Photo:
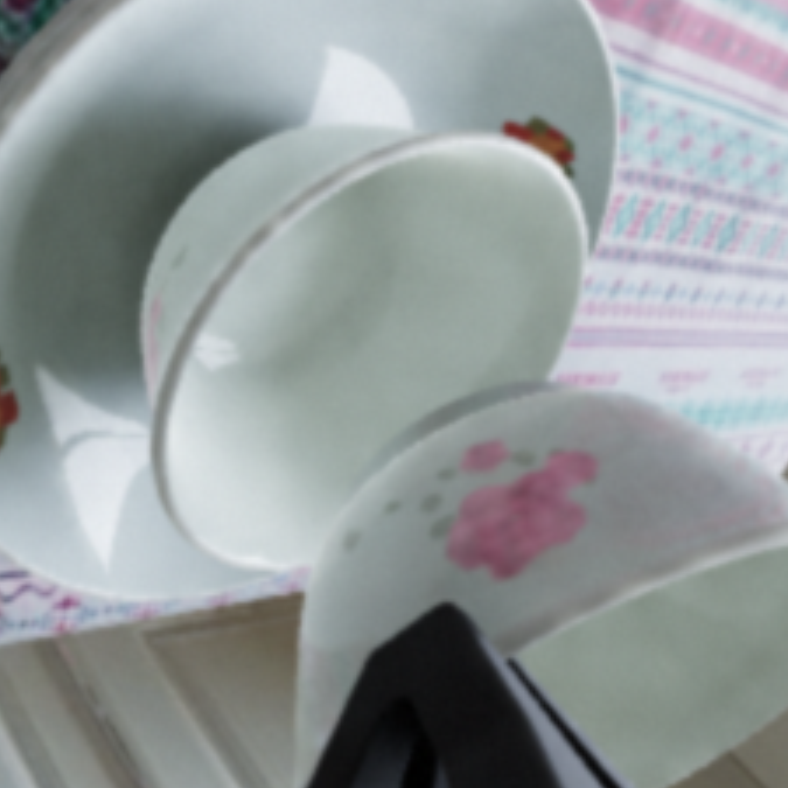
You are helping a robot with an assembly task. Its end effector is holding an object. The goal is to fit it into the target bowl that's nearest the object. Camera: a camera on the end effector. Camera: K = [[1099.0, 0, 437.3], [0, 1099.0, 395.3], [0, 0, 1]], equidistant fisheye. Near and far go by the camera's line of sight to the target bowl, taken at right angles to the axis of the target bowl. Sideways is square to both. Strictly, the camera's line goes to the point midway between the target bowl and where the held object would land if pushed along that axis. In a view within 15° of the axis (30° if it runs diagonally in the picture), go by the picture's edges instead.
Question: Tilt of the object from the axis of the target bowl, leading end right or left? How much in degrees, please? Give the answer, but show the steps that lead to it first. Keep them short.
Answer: Leading end at (478, 482)
50 mm back along its center line: (598, 718)
If it were straight, that would be at (666, 671)
The difference has a component of 80.2 px left
At about 6.18 px/mm, that's 80.2 / 6.18 = 13.0 mm
Its tail end leans asin(13.0 / 50) = 15° that way, so its leading end points right
Final answer: right, 15°

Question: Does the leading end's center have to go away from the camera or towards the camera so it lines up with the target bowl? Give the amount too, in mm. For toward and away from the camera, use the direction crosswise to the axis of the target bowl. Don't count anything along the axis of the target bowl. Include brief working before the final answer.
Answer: Leading end at (478, 482), target bowl at (393, 373)
Gap along the axis ≈ 35.7 mm
Pushed straight in, it lands at (369, 371)
Its miss has a component of 18.9 px towards the camera
Scale that way ≈ 2.97 px/mm
Offset = 18.9 / 2.97 = 6.4 mm
Final answer: away, 6.4 mm

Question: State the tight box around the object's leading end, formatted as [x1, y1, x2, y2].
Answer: [338, 379, 610, 570]

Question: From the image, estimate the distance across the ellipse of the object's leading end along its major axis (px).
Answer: 295 px

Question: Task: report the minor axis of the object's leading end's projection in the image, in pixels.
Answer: 151 px

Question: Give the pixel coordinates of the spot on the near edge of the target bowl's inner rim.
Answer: (268, 245)

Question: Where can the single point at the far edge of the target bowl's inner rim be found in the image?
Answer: (481, 463)

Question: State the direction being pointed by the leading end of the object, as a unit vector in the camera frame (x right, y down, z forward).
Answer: [-0.37, -0.72, 0.58]

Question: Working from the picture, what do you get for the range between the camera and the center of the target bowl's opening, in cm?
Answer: 22.6 cm
